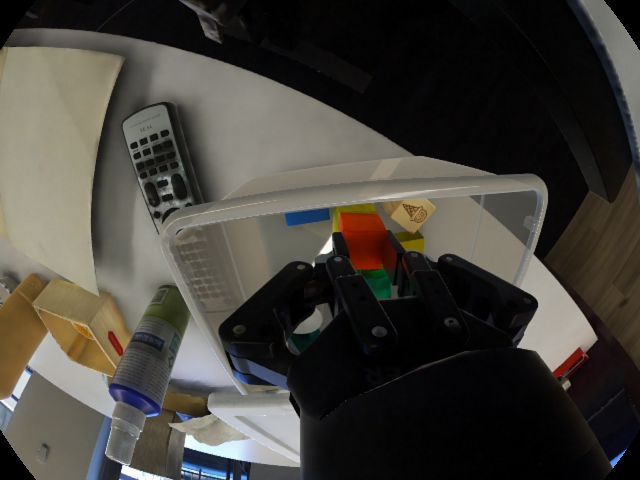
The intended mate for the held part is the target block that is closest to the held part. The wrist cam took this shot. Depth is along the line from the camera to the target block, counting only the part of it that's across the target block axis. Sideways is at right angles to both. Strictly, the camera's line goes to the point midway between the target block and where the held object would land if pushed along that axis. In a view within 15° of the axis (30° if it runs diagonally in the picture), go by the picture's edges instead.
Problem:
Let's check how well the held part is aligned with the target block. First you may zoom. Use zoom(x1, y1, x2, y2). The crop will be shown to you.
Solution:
zoom(320, 180, 420, 280)
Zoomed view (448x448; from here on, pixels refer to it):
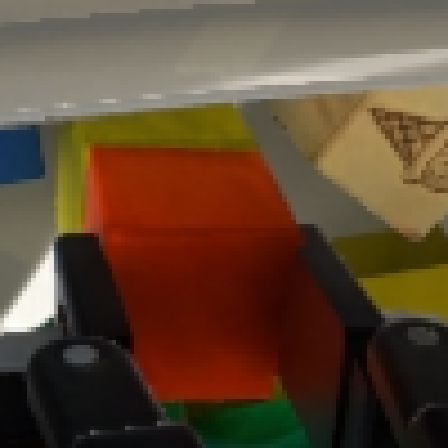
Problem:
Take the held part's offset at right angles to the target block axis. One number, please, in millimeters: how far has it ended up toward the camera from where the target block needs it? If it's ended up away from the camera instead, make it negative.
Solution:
+2.2 mm
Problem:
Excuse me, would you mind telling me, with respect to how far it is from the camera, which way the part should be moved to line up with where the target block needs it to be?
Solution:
Farther from the camera
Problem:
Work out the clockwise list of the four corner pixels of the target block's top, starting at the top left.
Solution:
(81, 147), (263, 144), (244, 296), (74, 303)
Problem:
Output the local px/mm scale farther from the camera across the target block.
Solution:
5.1
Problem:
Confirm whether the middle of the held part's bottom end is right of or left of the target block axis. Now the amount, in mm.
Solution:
Left, 0.2 mm
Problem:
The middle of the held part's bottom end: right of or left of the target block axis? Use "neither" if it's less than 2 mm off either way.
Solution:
neither
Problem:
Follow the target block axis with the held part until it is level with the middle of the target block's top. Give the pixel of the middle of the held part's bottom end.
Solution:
(161, 215)
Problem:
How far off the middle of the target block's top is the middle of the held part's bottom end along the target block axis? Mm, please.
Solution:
4.2 mm
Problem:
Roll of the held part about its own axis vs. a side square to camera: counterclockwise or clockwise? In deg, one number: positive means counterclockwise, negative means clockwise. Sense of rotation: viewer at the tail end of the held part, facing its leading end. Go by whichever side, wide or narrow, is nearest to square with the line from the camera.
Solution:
-24
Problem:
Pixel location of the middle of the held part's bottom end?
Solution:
(166, 227)
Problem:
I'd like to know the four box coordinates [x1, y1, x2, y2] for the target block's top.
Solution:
[74, 144, 263, 303]
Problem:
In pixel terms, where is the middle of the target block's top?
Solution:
(167, 225)
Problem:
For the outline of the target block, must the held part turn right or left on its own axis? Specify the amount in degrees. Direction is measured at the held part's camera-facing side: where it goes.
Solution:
Left, 2 deg
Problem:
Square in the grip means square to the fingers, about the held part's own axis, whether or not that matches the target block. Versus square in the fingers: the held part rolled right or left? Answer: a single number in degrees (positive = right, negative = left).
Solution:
3
